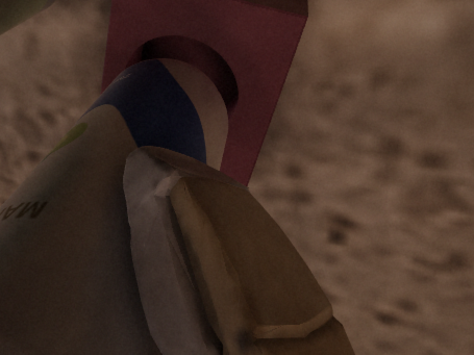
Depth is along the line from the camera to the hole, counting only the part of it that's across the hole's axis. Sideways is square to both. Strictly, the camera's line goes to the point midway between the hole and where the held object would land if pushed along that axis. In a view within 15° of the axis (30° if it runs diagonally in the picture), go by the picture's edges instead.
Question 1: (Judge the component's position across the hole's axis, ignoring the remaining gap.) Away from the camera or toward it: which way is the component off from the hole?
toward
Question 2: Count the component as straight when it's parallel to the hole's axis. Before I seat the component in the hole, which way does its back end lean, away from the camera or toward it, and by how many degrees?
Toward the camera, by 4 degrees.
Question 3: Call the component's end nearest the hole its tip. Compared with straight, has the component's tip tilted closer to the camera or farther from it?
Farther from the camera.
